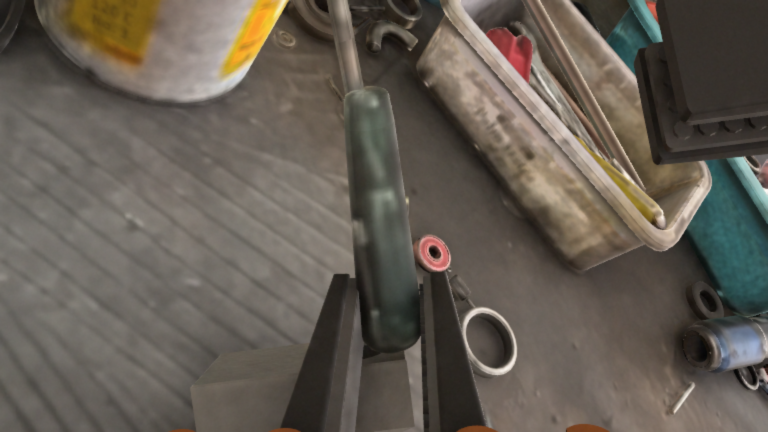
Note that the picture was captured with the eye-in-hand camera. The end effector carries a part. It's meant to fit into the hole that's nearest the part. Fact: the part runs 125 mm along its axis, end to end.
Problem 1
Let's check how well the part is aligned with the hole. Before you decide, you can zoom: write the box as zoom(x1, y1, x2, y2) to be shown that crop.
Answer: zoom(280, 142, 570, 432)
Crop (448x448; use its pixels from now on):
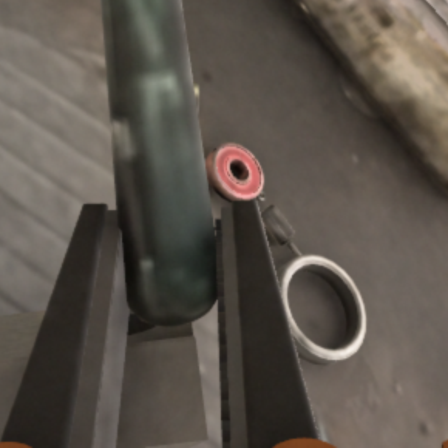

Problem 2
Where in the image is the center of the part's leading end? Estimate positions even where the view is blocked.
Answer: (176, 320)

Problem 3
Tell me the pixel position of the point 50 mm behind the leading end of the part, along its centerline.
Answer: (141, 66)

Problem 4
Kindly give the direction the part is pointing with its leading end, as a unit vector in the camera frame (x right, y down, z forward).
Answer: [0.12, 0.91, 0.40]

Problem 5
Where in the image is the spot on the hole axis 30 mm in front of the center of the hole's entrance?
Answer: (81, 172)

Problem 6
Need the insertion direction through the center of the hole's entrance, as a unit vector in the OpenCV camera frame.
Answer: [0.12, 0.99, 0.06]

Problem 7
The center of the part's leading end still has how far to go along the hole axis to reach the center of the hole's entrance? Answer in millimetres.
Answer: 1.7 mm

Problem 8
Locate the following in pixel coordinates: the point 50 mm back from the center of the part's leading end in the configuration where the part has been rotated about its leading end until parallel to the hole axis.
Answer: (142, 47)

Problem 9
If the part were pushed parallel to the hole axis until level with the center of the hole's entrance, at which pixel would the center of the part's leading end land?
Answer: (177, 329)

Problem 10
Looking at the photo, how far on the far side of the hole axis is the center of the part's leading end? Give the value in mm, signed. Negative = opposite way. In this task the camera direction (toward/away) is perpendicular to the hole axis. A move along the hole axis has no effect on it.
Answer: -8.1

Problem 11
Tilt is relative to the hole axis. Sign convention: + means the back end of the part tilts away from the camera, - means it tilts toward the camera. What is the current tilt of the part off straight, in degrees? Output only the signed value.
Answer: -20

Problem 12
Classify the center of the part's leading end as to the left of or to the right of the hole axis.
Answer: right

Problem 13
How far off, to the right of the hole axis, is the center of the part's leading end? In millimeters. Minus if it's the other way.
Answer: 14.1

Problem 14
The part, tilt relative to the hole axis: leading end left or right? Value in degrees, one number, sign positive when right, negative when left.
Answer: 1
